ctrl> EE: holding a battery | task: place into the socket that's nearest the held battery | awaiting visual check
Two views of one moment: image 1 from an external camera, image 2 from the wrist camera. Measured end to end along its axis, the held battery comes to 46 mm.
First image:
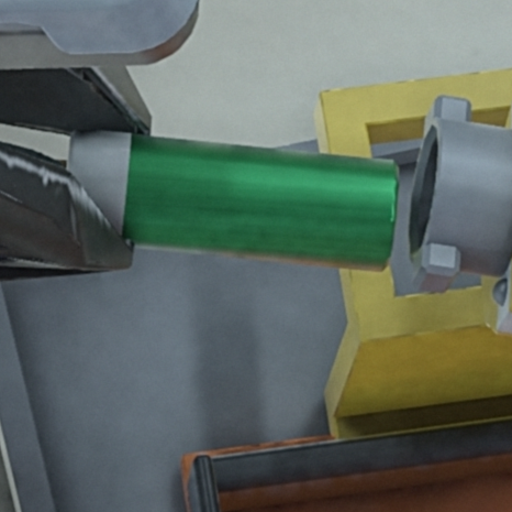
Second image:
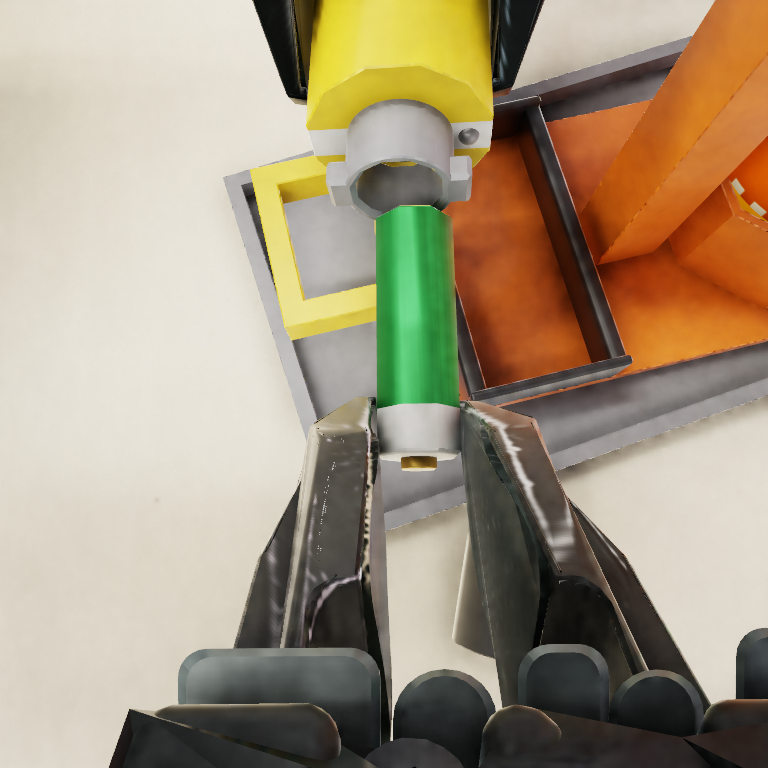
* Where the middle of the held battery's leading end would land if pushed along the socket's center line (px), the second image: [413, 208]
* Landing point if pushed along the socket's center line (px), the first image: [414, 220]
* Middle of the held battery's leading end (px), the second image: [413, 222]
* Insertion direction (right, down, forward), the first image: [0.97, 0.15, 0.17]
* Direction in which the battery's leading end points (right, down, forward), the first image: [0.99, 0.10, 0.10]
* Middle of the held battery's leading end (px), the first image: [393, 216]
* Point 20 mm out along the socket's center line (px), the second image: [397, 293]
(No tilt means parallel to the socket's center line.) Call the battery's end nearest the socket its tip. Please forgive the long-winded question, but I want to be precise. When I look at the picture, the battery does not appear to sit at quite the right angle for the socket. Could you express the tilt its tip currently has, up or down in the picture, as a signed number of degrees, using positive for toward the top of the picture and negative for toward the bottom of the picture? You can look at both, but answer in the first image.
+3°
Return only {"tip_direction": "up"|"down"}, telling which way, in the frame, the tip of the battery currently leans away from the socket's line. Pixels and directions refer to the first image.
{"tip_direction": "up"}
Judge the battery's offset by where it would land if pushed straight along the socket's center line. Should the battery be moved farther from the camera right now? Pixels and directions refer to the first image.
No
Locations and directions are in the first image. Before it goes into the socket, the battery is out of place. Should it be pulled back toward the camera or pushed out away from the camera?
Pulled back
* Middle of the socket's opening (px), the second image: [399, 193]
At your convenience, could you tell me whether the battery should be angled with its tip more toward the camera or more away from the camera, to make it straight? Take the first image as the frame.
Away
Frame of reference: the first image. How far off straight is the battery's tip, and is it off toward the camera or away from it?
4°, toward the camera
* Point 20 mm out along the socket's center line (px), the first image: [276, 167]
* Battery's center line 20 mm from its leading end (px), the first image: [244, 202]
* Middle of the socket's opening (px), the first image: [423, 190]
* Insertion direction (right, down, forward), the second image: [0.02, -0.95, 0.31]
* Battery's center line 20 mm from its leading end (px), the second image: [415, 323]
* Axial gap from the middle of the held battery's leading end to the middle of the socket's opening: 3.0 mm
